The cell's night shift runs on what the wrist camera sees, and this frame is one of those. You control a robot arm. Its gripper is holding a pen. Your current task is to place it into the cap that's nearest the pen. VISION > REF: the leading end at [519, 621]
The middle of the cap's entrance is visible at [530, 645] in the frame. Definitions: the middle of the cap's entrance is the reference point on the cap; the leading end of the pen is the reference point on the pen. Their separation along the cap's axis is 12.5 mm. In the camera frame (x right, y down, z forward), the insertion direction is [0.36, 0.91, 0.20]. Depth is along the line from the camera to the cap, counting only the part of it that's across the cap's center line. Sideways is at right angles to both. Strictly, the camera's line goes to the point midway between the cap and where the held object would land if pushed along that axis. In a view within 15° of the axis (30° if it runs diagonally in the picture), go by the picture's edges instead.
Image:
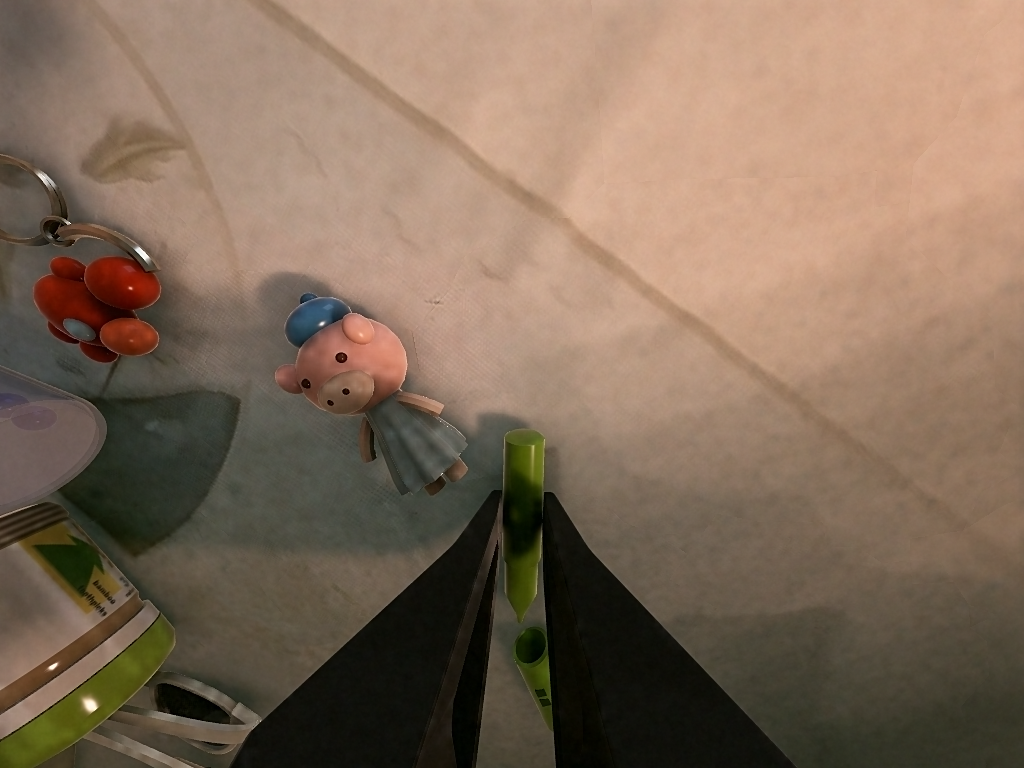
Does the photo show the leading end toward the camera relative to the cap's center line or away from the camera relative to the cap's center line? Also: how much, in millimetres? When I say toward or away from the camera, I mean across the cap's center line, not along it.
toward, 0.2 mm
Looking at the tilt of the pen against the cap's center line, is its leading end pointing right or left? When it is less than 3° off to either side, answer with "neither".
left
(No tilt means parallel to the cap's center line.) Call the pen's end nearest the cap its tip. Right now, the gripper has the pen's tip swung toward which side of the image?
Left
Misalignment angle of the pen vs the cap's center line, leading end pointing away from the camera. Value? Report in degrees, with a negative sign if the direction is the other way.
10
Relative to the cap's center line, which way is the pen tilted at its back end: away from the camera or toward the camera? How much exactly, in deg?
toward, 10°
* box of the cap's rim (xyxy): [515, 629, 545, 663]
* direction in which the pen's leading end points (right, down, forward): [-0.01, 0.97, 0.24]
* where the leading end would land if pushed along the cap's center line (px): [531, 645]
